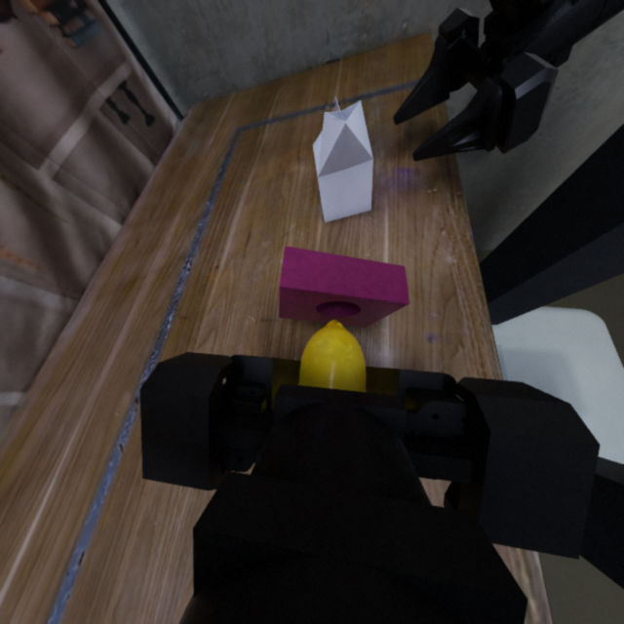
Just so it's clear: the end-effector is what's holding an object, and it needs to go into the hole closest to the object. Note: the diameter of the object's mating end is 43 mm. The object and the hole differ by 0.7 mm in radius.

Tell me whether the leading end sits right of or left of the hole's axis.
Left
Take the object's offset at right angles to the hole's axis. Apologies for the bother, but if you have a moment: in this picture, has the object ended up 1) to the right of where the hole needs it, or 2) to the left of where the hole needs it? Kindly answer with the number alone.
2
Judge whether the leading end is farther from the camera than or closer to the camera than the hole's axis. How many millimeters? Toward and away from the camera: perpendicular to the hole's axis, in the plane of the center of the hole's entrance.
Unclear from this view: somewhere between 7.0 mm closer and 6.0 mm farther. A closer look or another angle would help.
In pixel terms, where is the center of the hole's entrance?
(337, 309)
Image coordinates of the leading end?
(334, 319)
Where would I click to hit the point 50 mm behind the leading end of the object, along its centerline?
(332, 373)
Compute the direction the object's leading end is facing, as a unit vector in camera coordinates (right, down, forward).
[0.08, -0.95, 0.31]
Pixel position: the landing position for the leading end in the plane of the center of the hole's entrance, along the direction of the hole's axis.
(335, 308)
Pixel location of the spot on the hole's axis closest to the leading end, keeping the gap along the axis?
(337, 320)
